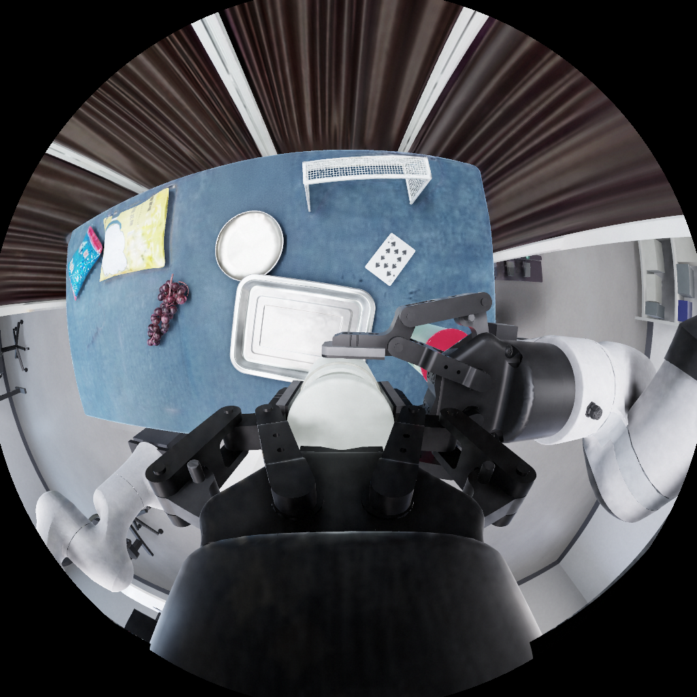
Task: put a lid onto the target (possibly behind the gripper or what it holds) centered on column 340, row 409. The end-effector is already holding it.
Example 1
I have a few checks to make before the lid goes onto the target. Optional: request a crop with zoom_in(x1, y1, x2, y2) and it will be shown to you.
zoom_in(260, 350, 430, 520)
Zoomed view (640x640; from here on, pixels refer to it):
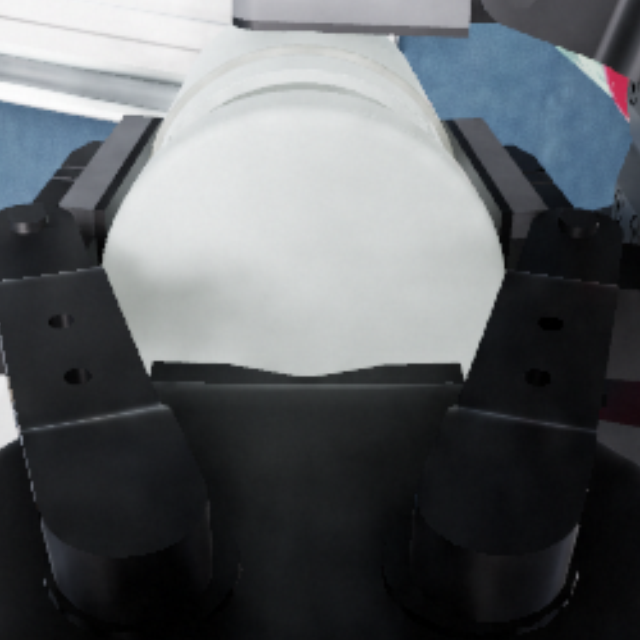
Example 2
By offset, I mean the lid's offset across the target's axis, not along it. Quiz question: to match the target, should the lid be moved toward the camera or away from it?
Toward it
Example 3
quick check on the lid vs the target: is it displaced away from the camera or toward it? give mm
away from the camera, 6 mm
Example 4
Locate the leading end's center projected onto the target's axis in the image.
(302, 239)
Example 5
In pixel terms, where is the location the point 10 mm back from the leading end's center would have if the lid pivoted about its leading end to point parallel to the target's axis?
(303, 311)
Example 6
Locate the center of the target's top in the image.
(302, 223)
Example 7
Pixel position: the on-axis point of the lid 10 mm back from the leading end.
(303, 305)
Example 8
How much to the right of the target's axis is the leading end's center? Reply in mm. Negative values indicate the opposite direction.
0
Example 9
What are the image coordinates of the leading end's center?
(303, 275)
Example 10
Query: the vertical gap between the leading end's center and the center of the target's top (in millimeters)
5 mm
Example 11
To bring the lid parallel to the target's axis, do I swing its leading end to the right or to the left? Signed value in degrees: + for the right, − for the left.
-0.2
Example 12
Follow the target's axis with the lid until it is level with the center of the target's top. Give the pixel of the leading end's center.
(302, 258)
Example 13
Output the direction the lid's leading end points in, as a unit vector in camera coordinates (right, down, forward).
[-0.03, -0.10, 0.99]
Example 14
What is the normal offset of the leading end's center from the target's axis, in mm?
6 mm
